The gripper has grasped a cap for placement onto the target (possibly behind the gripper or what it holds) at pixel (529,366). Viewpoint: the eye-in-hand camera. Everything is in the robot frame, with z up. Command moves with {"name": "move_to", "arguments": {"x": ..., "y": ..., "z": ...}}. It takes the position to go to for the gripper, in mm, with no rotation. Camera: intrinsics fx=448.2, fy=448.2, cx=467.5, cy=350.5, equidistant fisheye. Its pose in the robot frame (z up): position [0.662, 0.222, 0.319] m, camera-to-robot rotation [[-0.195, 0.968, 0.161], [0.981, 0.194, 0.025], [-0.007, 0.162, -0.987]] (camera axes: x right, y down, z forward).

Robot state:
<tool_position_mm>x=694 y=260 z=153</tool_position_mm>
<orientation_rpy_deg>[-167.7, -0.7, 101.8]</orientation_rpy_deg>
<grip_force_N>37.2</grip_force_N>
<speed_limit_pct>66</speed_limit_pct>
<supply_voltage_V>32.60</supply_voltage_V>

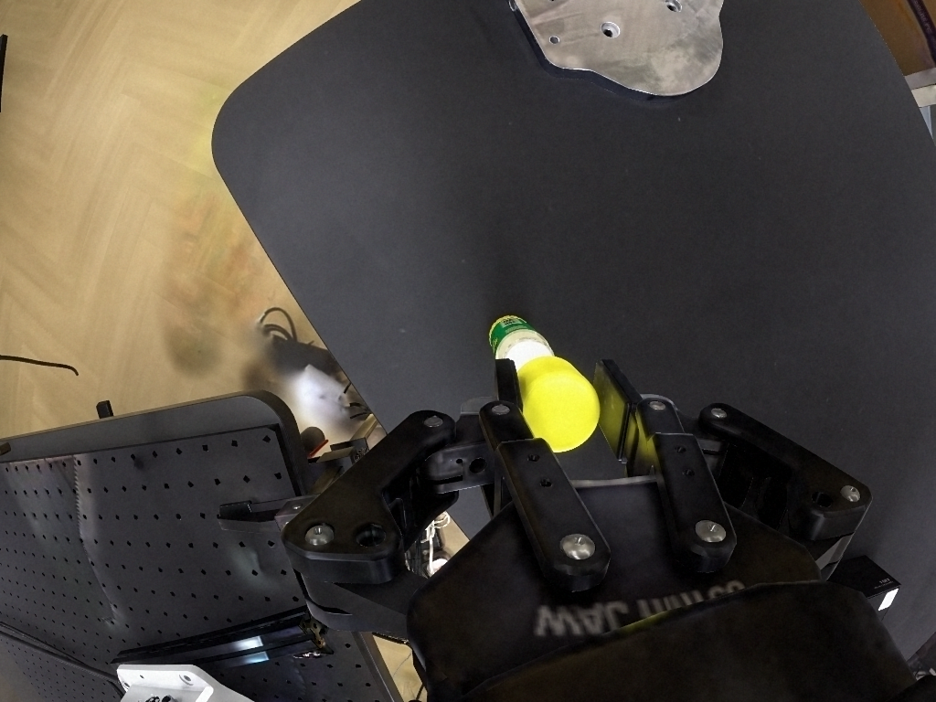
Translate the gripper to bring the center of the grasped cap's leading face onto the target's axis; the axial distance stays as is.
{"name": "move_to", "arguments": {"x": 690, "y": 256, "z": 153}}
